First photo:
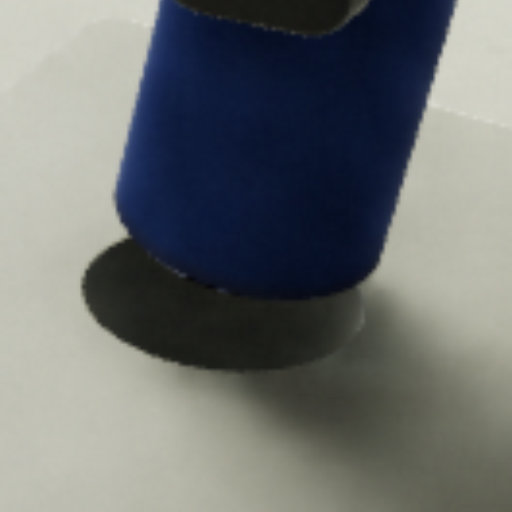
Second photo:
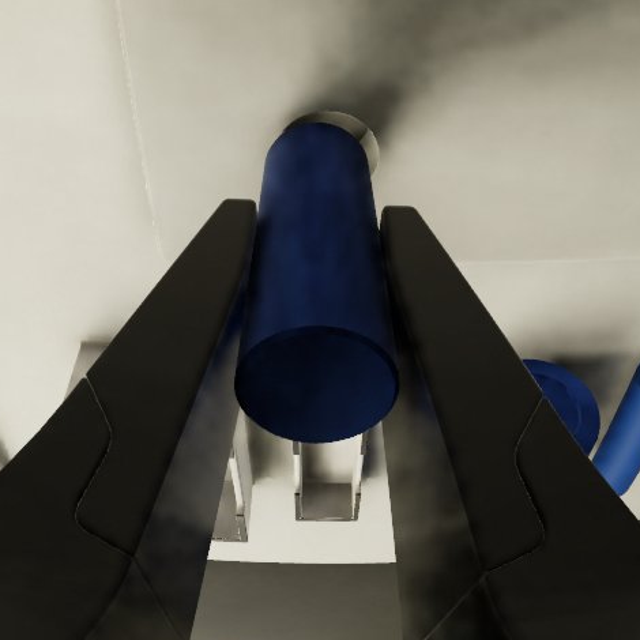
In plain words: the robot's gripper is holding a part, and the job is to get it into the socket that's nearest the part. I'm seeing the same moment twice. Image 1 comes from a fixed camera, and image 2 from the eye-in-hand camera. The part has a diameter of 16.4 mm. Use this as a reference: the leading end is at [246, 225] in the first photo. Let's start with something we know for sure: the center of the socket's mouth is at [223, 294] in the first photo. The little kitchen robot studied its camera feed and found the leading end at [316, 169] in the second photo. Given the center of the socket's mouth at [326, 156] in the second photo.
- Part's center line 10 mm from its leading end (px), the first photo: [284, 86]
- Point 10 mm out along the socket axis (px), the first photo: [238, 150]
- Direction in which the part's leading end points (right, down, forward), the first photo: [-0.17, 0.81, 0.55]
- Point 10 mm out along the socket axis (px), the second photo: [327, 193]
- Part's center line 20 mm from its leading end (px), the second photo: [317, 236]
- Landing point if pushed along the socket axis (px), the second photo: [316, 154]
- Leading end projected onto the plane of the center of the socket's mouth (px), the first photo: [240, 284]

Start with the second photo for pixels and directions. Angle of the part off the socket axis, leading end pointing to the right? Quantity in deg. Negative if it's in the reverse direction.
0

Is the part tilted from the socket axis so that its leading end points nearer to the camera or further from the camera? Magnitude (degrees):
8° further

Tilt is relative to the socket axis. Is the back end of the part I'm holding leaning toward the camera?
Yes.
